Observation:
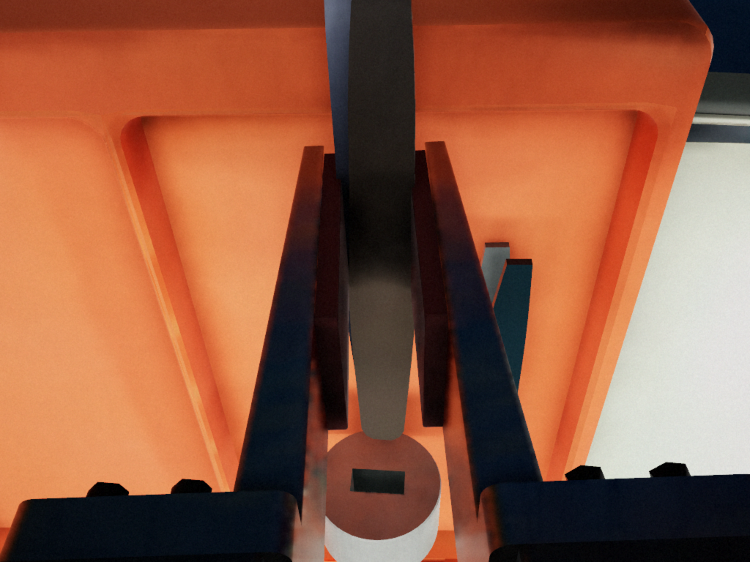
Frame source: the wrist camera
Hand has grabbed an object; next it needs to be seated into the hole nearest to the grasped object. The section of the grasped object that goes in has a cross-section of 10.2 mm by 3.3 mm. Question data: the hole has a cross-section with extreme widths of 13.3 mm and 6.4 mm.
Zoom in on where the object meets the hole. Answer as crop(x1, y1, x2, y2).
crop(270, 310, 510, 550)
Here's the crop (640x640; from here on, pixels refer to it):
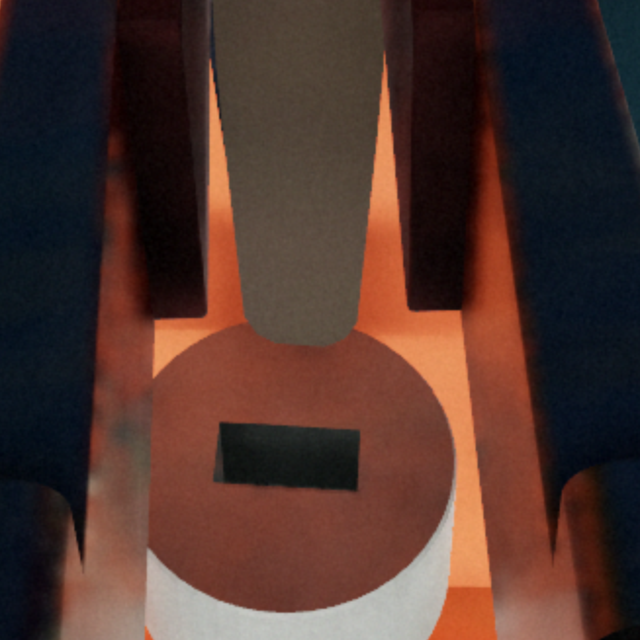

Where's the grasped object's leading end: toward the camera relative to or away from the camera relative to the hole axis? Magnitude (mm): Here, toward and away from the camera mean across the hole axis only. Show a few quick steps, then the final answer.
Leading end at (302, 329), hole at (287, 455)
Gap along the axis ≈ 18.1 mm
Pushed straight in, it lands at (304, 440)
Its miss has a component of 14.4 px away from the camera
Scale that way ≈ 9.47 px/mm
Offset = 14.4 / 9.47 = 1.5 mm
Answer: Away, 1.5 mm

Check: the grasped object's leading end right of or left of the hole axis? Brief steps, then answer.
Leading end at (302, 329), hole at (287, 455)
Gap along the axis ≈ 18.1 mm
Pushed straight in, it lands at (304, 440)
Its miss has a component of 17.9 px right
Scale that way ≈ 10.72 px/mm
Offset = 17.9 / 10.72 = 1.7 mm
Answer: Right

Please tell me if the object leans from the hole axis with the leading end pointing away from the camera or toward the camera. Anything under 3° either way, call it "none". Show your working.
If it were straight, the object would be seen about 35° from end-on
It's seen about 33° from end-on
Its back end leans 35 - 33 = 2° toward the camera, so its leading end points away from the camera
Answer: none

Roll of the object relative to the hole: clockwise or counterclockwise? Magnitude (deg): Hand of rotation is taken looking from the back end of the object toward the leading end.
0°
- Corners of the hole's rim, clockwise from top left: (219, 421), (360, 429), (357, 491), (212, 482)
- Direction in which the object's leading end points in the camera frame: [0.03, 0.71, 0.71]
